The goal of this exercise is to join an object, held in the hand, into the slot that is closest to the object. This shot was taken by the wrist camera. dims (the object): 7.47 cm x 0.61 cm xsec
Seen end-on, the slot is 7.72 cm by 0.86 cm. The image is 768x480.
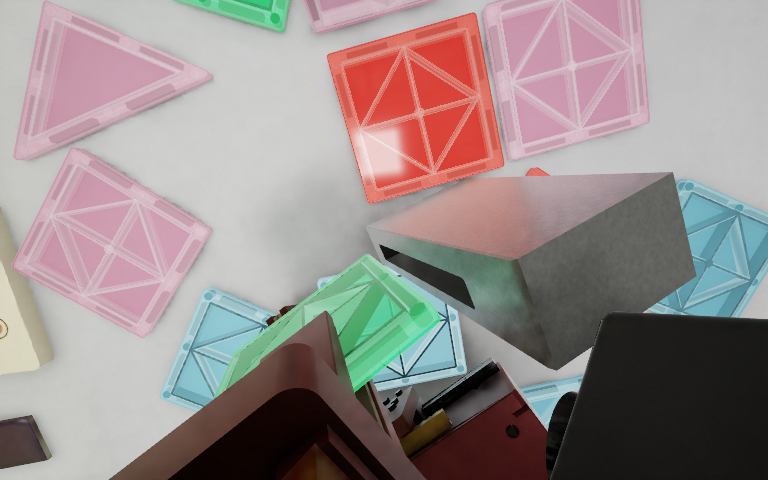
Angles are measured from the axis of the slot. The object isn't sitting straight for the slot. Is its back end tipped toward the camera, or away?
Away

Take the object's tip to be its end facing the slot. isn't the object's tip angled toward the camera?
yes

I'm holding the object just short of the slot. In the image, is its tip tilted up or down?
Up

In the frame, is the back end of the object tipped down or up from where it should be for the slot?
down

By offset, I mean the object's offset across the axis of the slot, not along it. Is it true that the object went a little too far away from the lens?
Yes
